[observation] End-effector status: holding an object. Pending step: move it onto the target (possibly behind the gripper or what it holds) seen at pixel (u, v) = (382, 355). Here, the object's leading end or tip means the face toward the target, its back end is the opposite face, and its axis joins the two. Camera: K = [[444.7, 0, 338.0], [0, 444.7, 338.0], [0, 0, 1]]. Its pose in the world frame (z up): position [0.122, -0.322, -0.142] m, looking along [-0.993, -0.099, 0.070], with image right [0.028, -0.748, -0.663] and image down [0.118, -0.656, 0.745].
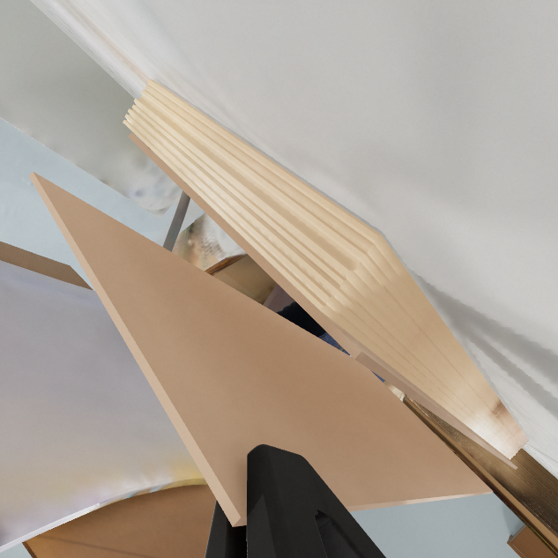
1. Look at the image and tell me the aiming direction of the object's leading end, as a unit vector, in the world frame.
[0.02, 0.01, -1.00]
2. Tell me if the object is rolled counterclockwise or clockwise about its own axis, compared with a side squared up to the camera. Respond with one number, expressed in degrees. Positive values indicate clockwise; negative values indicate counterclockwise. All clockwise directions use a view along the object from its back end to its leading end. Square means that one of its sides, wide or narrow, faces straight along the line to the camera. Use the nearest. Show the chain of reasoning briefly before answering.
Across its leading end, its midline runs from [271, 310] to [447, 496]
Square to the camera, that would run from [244, 298] to [450, 483]
So it's rolled about 26° counterclockwise
=> -26
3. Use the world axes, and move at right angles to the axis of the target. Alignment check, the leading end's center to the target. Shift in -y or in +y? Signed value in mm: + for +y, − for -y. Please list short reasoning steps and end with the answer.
Move right ≈ 2.8 mm, along [0.19, -0.98, 0.00]
Move away from the camera ≈ 17.3 mm, along [-0.98, -0.19, 0.00]
y: 2.8 × -0.98 + 17.3 × -0.19 = -6.0 mm
=> -6.0
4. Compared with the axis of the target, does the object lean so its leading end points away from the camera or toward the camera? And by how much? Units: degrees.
toward, 1°
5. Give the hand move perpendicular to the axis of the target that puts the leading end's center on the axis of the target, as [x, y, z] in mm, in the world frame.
[-16.5, -6.0, 0.0]
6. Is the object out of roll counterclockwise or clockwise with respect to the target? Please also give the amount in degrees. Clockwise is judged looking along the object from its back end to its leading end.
clockwise, 2°
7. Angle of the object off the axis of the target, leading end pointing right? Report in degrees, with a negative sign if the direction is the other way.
0
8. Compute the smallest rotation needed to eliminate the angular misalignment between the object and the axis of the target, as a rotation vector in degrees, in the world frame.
[-1, 1, 0]
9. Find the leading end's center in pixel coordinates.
[345, 388]
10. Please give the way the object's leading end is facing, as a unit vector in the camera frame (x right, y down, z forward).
[0.65, -0.75, -0.09]
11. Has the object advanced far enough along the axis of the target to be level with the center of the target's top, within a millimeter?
no
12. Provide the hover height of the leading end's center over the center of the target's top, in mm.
23.4 mm
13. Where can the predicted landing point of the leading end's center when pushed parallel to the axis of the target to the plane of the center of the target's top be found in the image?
[377, 352]
